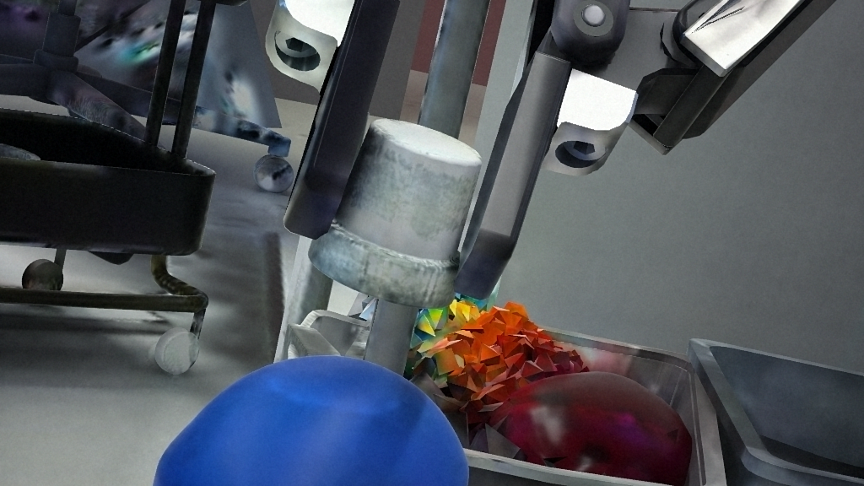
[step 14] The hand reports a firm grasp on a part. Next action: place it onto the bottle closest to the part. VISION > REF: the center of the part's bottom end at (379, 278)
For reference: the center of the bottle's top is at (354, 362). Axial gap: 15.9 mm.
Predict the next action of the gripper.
Tilt the part's rear end 6.0° to the left and 5.4° further from the camera, pivoting on its leading end. Move the part 4.8 mm further from the camera. Then slide it straight on.
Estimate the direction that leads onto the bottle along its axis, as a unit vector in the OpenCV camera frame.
[-0.22, 0.96, 0.16]
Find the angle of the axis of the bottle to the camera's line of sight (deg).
77.9°
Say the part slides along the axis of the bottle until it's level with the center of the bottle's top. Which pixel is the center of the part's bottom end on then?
(359, 369)
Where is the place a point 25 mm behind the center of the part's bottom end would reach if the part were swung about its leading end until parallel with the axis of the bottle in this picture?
(413, 132)
